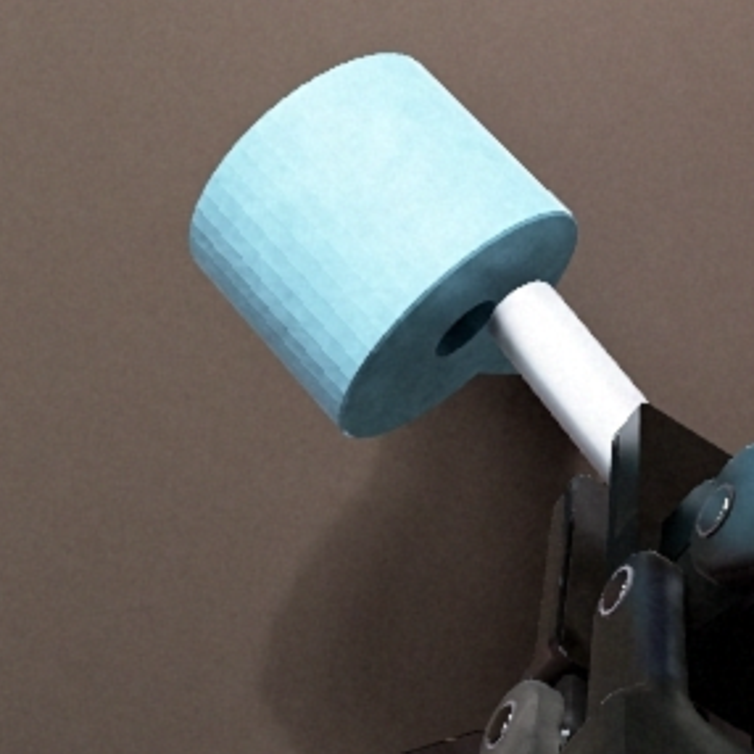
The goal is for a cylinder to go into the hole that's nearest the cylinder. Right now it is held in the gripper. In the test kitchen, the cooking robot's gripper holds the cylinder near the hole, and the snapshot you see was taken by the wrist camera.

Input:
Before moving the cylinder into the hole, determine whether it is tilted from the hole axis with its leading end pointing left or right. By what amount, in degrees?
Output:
4 degrees right
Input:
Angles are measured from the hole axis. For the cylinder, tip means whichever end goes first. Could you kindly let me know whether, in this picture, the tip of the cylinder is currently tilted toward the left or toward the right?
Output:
The tip is tilted toward the right.
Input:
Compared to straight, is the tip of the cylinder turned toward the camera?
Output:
No
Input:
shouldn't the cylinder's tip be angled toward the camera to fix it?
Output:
yes
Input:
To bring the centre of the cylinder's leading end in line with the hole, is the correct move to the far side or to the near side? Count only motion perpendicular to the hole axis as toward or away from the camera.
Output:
Far side
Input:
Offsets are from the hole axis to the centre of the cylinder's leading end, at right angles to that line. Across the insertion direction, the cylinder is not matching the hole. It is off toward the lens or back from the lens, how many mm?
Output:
Toward the lens, 9.0 mm.
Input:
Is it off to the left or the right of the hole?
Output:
right
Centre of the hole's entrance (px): [465, 328]
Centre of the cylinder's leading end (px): [518, 308]
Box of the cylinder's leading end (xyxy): [486, 280, 550, 336]
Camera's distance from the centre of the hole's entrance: 22.1 cm
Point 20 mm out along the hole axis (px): [547, 416]
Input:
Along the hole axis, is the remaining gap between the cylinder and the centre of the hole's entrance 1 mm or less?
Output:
No
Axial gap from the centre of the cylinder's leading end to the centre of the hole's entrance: 6.4 mm
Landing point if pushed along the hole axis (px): [491, 280]
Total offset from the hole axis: 12.3 mm
